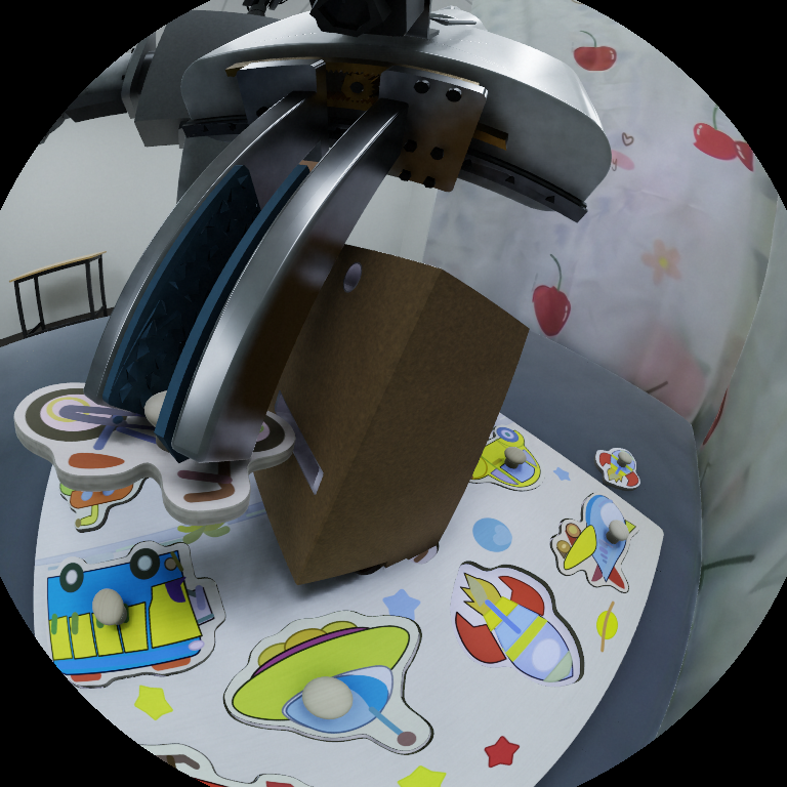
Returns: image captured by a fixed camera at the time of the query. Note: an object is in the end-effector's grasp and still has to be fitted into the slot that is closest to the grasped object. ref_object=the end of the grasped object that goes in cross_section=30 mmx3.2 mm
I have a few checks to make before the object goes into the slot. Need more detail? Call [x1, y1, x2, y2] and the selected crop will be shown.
[0, 240, 440, 680]
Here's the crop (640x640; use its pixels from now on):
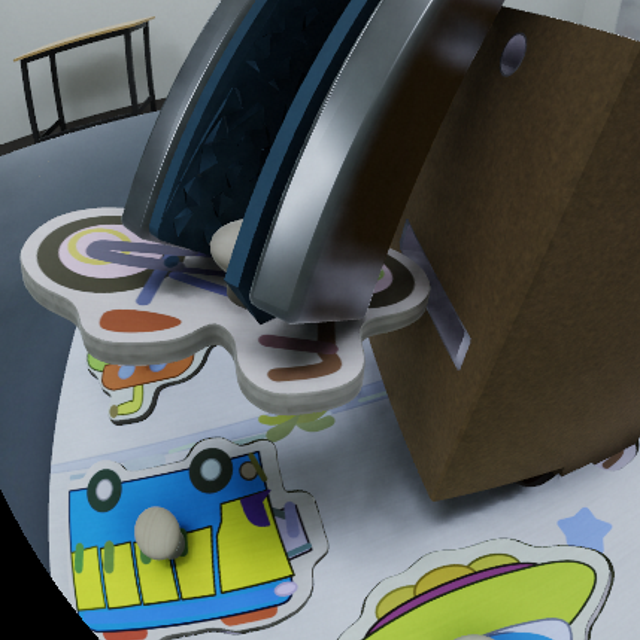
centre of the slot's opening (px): (427, 284)
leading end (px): (424, 280)
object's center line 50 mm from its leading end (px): (142, 254)
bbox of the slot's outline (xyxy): [401, 223, 465, 361]
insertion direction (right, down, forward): [0.74, 0.11, 0.66]
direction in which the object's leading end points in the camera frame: [0.75, 0.11, 0.65]
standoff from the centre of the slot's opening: 1.3 mm
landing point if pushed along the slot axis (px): (430, 280)

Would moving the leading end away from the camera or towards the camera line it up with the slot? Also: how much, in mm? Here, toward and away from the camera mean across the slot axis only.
away, 1.7 mm

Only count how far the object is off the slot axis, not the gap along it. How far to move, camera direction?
1.7 mm away from the camera.

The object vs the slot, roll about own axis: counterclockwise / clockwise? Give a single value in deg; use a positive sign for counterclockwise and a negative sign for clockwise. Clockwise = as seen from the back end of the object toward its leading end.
9

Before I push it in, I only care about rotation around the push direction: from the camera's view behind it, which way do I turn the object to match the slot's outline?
Clockwise

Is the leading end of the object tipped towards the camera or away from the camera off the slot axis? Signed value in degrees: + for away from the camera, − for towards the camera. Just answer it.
-1

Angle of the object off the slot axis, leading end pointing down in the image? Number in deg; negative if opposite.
0
